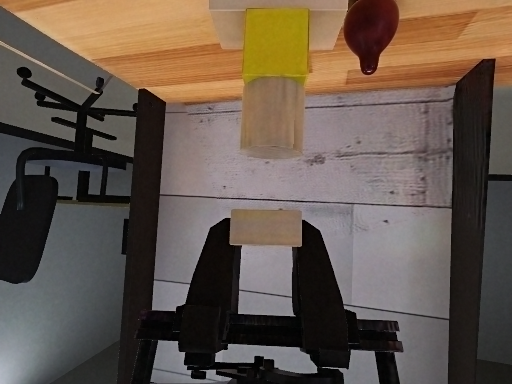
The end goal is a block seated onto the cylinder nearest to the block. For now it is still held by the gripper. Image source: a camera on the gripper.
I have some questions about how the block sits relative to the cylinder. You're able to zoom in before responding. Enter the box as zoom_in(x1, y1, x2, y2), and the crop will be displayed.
zoom_in(190, 130, 350, 290)
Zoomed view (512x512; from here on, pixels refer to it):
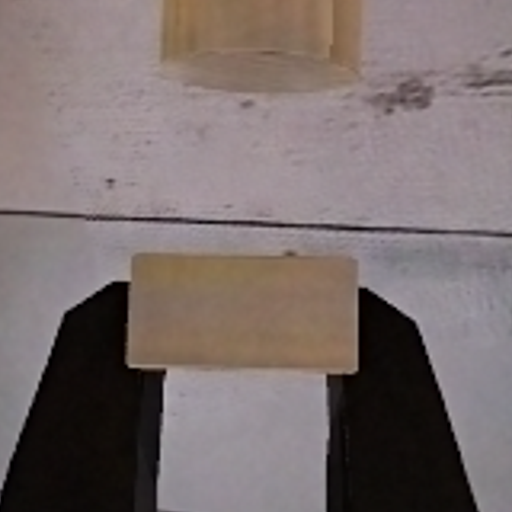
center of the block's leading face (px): (246, 268)
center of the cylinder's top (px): (259, 76)
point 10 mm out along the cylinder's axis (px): (255, 145)
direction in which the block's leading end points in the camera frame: [0.03, -0.98, 0.20]
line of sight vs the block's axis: 83°
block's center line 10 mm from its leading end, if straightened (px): (242, 337)
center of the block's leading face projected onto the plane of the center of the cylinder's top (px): (254, 79)
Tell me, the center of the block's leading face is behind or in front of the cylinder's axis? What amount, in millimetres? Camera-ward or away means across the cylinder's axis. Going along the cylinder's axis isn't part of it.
Unclear from this view: probably between 6.0 mm in front and 5.0 mm behind. A closer look or another angle would help.
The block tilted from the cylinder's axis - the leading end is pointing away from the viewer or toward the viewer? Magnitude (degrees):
away, 9°
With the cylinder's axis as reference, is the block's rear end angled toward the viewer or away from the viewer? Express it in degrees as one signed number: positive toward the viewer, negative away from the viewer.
9
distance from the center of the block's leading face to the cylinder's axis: 2.1 mm
